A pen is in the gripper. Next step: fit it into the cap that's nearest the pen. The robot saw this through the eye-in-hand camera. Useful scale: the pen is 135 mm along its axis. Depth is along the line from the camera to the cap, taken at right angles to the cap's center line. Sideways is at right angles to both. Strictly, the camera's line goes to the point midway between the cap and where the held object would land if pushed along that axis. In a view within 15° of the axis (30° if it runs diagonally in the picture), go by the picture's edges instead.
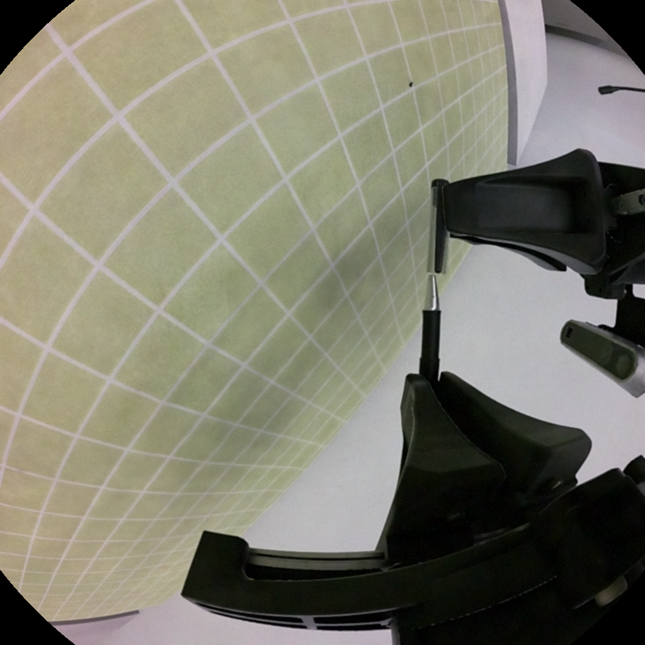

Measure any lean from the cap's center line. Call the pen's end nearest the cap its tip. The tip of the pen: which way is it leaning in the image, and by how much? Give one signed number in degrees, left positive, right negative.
6°
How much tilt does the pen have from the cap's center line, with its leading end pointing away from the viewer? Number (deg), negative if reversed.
+6
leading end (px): (431, 274)
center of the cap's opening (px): (436, 273)
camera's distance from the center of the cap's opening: 13.2 cm
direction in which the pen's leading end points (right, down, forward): [0.00, -1.00, -0.09]
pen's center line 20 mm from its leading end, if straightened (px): (426, 319)
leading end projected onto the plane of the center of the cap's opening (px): (432, 272)
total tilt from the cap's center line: 9°
